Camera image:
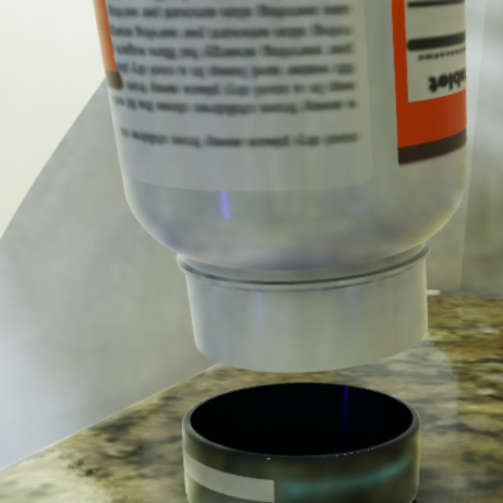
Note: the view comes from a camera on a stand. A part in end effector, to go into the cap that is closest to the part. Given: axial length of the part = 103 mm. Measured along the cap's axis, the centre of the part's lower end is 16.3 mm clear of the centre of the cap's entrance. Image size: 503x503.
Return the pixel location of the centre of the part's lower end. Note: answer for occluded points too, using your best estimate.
[313, 329]
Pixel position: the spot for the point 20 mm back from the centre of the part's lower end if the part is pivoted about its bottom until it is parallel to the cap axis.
[312, 202]
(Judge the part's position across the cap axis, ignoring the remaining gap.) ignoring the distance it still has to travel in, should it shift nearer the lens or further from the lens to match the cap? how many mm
further from the lens, 4.7 mm
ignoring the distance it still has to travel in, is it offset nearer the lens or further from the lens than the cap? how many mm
nearer the lens, 4.7 mm
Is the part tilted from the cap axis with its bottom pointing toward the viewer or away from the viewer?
Away
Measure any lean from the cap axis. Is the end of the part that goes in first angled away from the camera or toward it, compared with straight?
away
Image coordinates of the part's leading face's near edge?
[314, 371]
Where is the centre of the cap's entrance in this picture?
[303, 415]
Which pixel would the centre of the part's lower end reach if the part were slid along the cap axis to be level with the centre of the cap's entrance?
[313, 424]
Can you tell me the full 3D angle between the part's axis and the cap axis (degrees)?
7
